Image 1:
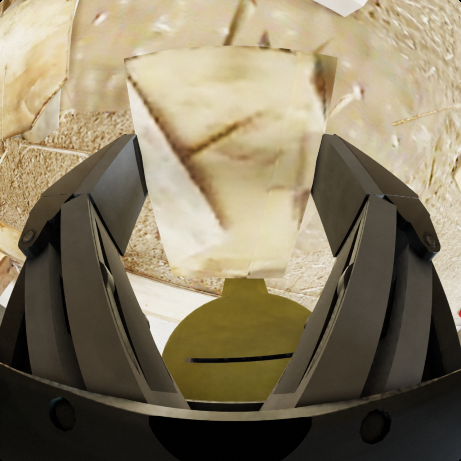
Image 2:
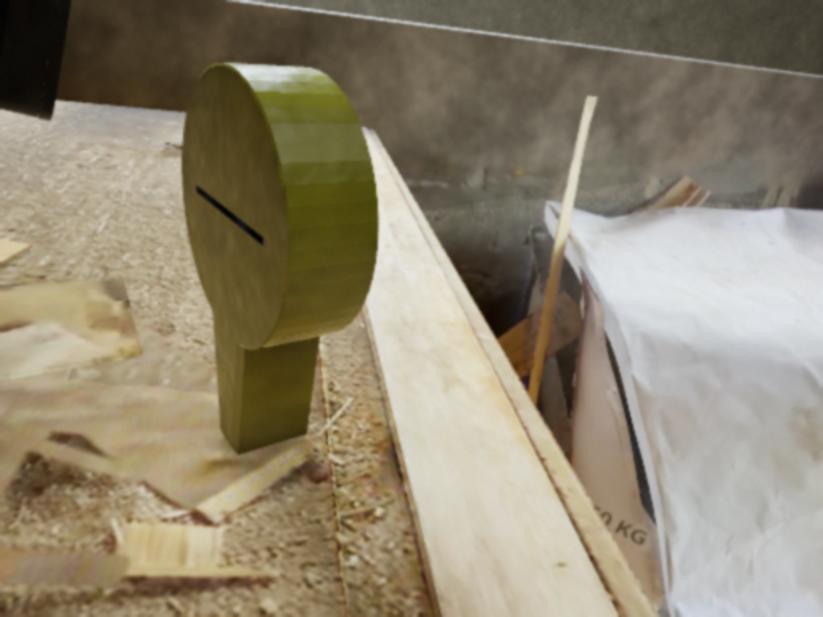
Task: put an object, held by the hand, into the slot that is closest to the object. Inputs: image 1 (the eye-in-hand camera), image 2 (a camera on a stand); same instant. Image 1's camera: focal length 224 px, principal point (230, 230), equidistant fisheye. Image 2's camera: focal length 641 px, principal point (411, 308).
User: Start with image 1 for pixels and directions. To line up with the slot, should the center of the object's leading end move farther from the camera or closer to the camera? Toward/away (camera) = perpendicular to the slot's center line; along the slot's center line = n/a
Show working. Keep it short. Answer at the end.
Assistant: Image 1: leading end at (228, 277), slot at (247, 359)
Image 2: leading end at (133, 313), slot at (226, 212)
Let g be the gap along the axis, d the offset away from image 1's camera, and s the offset to the right in image 1
s ≈ -1.8 mm
In image 1 it looks 45.0 mm out along the axis: 0.39 g + 0.92 d + 0.02 s = 45.0
In image 2 it looks 36.1 mm out along the axis: 0.94 g + 0.06 d + 0.33 s = 36.1
Solving: g = 36.9 mm, d = 33.3 mm
Answer: closer
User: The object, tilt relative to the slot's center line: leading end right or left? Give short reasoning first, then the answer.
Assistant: Leading end at (228, 277)
50 mm back along its center line: (229, 191)
If it were straight, that would be at (212, 192)
The difference has a component of 16.8 px right
At about 2.41 px/mm, that's 16.8 / 2.41 = 7.0 mm
Its rear end leans asin(7.0 / 50) = 8° that way, so its leading end points left
Answer: left
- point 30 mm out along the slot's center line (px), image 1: (242, 335)
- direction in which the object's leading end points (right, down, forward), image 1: [-0.02, 0.83, 0.56]
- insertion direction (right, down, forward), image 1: [0.12, 0.82, 0.55]
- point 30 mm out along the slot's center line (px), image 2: (142, 218)
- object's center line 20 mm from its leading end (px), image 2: (70, 320)
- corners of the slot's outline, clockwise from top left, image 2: (196, 184), (263, 237), (262, 245), (196, 191)
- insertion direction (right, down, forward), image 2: [0.81, -0.16, 0.57]
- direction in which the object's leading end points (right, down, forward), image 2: [0.88, -0.10, 0.46]
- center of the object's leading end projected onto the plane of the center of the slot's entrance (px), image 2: (233, 298)
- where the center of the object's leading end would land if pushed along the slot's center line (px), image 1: (235, 315)
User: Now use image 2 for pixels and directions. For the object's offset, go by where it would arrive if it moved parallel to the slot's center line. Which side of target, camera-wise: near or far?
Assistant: Far.
